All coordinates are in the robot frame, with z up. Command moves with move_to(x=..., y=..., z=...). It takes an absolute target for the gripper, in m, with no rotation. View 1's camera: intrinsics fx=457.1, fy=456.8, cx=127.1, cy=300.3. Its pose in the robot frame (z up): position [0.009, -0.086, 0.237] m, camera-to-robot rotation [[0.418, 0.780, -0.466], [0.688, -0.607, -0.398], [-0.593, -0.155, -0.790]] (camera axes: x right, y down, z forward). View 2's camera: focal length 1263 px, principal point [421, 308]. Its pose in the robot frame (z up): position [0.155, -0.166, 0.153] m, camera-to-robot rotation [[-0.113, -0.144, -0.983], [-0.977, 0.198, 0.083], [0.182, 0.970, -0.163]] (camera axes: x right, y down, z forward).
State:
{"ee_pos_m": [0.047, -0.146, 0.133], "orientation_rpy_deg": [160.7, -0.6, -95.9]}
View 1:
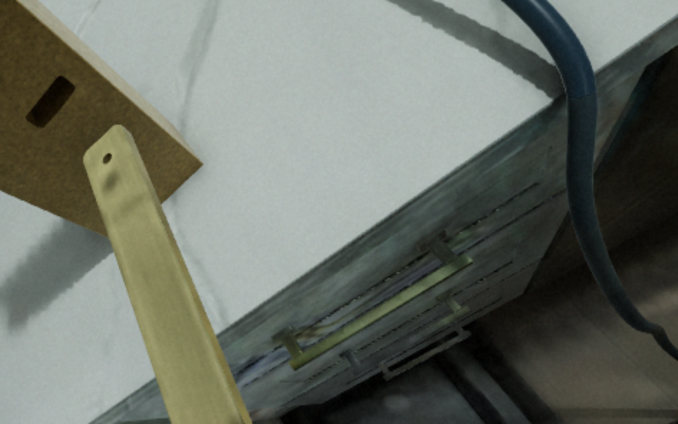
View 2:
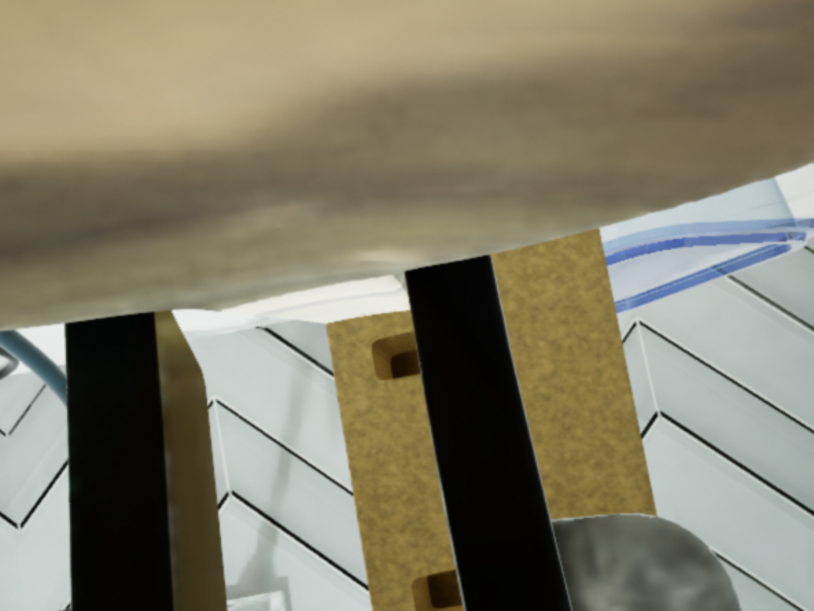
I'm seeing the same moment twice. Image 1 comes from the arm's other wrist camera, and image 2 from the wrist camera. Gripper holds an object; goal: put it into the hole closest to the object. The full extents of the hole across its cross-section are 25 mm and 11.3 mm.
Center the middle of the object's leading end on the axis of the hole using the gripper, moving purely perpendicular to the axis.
move_to(x=0.047, y=-0.154, z=0.144)
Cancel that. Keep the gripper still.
move_to(x=0.047, y=-0.146, z=0.133)
